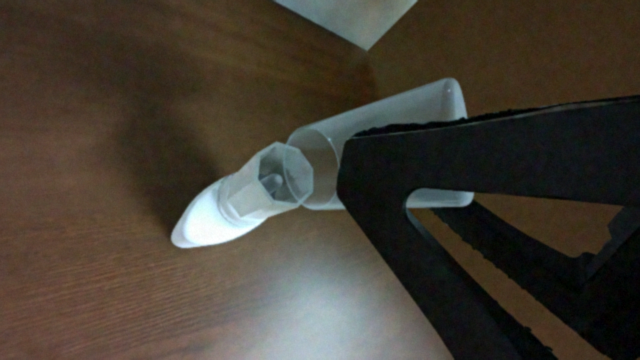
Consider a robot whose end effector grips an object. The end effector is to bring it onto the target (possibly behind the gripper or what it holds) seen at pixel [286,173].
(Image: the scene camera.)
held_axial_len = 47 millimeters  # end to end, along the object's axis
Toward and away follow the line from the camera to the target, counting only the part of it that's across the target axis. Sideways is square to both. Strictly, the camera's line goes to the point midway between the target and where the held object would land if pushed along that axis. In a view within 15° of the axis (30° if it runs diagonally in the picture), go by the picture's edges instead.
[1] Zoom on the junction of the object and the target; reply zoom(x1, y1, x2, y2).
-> zoom(210, 100, 380, 270)
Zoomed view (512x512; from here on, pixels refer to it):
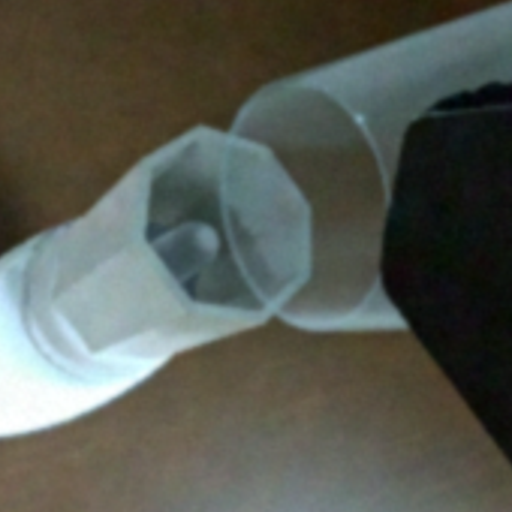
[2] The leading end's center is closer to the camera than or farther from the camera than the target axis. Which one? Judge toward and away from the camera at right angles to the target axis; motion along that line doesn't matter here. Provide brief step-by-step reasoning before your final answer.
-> Leading end at [318, 203], target at [231, 222]
Gap along the axis ≈ 6.5 mm
Pushed straight on, it lands at [289, 219]
Its miss has a component of 52.1 px farther from the camera
Scale that way ≈ 6.26 px/mm
Offset = 52.1 / 6.26 = 8.3 mm
=> Farther
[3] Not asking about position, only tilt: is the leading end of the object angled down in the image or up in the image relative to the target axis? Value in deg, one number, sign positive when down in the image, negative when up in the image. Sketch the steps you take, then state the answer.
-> Leading end at [318, 203]
10 mm back along its center line: [382, 192]
If it were straight, that would be at [370, 175]
The difference has a component of 21.1 px down in the image
At about 8.75 px/mm, that's 21.1 / 8.75 = 2.4 mm
Its tail end leans asin(2.4 / 10) = 14° that way, so its leading end points up in the image
=> -14
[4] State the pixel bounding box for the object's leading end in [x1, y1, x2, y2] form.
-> [218, 77, 392, 331]
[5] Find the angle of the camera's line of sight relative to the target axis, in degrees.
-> 34°
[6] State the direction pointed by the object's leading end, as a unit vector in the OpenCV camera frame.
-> [-0.75, 0.09, 0.65]
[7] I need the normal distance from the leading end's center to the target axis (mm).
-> 9.0 mm
